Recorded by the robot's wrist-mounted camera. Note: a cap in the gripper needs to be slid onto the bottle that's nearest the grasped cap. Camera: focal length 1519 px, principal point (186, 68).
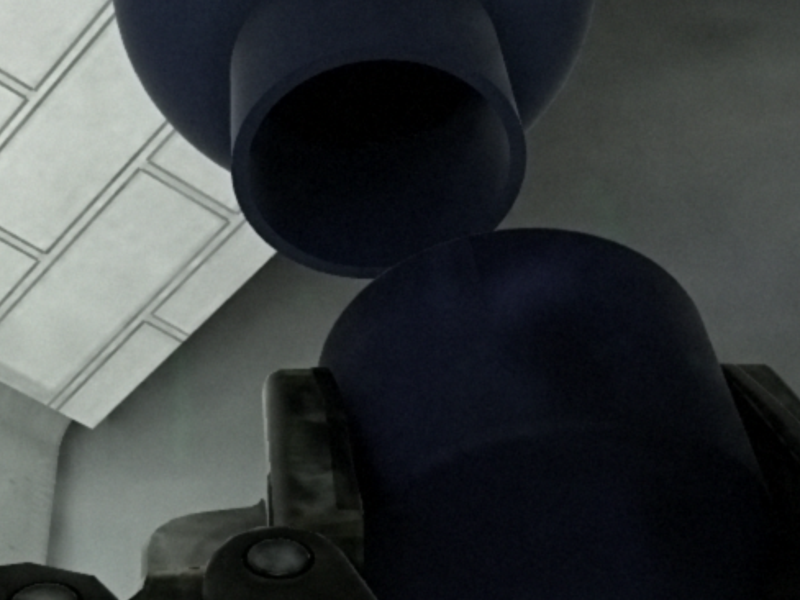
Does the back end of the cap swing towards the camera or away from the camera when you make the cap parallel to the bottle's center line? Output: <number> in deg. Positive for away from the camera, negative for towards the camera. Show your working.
Leading end at (508, 370)
20 mm back along its center line: (542, 516)
If it were straight, that would be at (539, 515)
The difference has a component of 1.1 px away from the camera
At about 6.62 px/mm, that's 1.1 / 6.62 = 0.2 mm
Its back end leans asin(0.2 / 20) = 1° that way, so its leading end points towards the camera
Final answer: -1
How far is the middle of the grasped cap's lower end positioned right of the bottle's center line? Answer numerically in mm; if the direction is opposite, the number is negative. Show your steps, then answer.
Leading end at (508, 370), bottle at (378, 168)
Gap along the axis ≈ 29.0 mm
Pushed straight on, it lands at (472, 203)
Its miss has a component of 86.8 px right
Scale that way ≈ 8.08 px/mm
Offset = 86.8 / 8.08 = 10.7 mm
Final answer: 10.7
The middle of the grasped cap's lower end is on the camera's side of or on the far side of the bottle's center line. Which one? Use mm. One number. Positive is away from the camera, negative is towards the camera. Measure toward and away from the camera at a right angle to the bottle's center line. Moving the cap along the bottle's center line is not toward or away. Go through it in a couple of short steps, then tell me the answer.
Leading end at (508, 370), bottle at (378, 168)
Gap along the axis ≈ 29.0 mm
Pushed straight on, it lands at (472, 203)
Its miss has a component of 49.5 px away from the camera
Scale that way ≈ 6.24 px/mm
Offset = 49.5 / 6.24 = 7.9 mm
Final answer: 7.9
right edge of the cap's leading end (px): (704, 339)
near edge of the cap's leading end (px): (486, 225)
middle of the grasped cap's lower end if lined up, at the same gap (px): (400, 333)
